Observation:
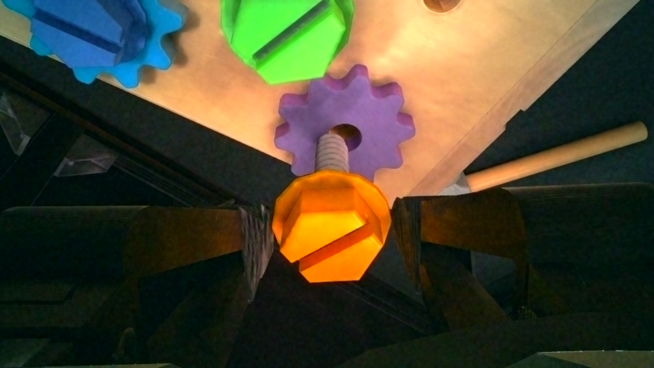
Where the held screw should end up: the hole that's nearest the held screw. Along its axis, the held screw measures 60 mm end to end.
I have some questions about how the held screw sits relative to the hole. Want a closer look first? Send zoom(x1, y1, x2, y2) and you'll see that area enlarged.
zoom(250, 120, 390, 260)
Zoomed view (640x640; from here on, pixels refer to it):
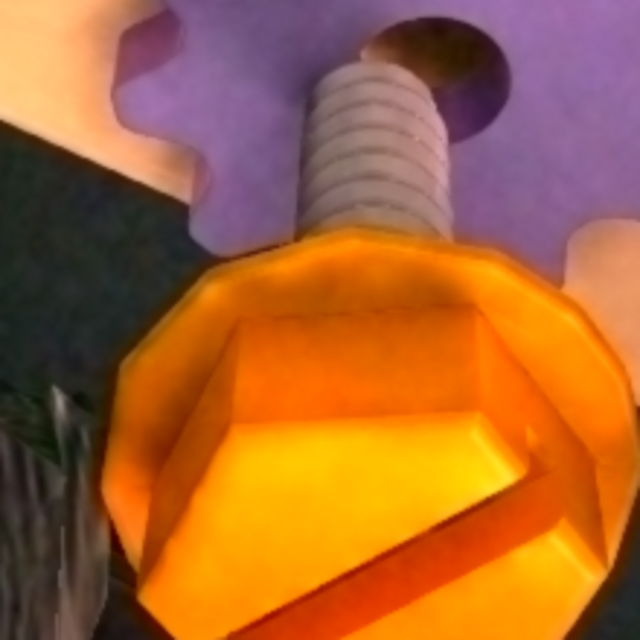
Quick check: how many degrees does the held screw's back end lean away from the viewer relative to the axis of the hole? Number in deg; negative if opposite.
-10
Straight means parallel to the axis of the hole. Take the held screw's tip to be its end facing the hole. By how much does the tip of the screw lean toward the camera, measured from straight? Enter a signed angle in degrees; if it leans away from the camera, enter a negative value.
-10°
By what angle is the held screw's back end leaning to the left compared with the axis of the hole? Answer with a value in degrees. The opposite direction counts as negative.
1
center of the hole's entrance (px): [430, 84]
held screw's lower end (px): [370, 116]
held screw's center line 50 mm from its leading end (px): [365, 484]
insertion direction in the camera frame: [0.00, -0.67, 0.75]
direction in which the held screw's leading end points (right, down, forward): [0.01, -0.52, 0.85]
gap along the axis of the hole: 4.3 mm
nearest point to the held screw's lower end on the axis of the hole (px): [432, 115]
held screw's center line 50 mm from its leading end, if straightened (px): [378, 587]
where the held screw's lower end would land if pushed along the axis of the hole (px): [369, 85]
